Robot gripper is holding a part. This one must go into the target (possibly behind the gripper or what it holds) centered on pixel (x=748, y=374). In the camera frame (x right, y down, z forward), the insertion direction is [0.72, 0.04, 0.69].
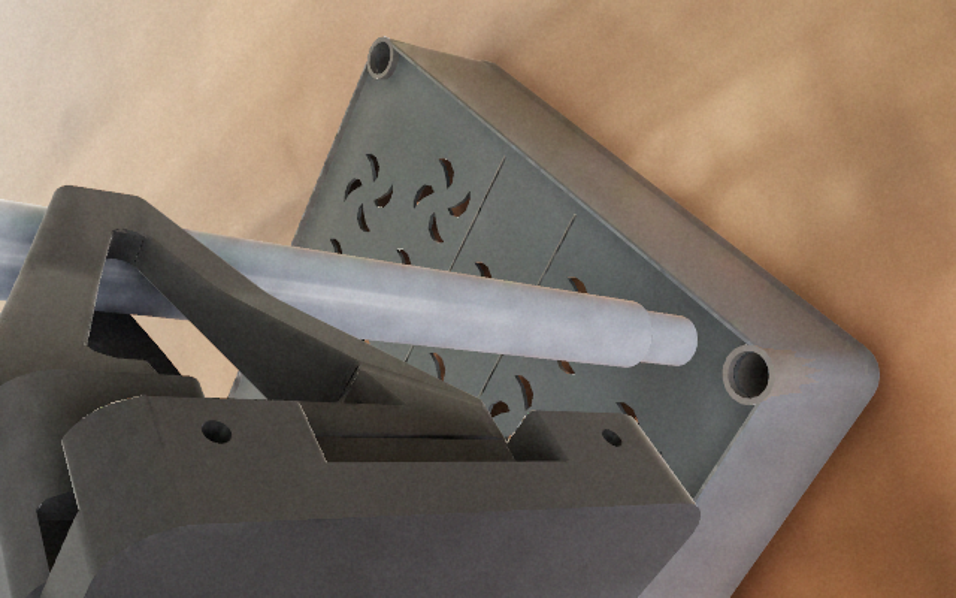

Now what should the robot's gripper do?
Tilt the part's rear end 4° down in the image and 6° closer to the camera, pivoting on its leading end. Move the part 8.7 mm down in the image and 3.1 mm farther from the camera. Then push it straight in.
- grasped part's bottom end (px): [677, 340]
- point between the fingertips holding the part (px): [80, 243]
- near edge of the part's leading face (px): [697, 340]
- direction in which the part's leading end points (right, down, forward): [0.79, 0.11, 0.61]
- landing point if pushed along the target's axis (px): [757, 343]
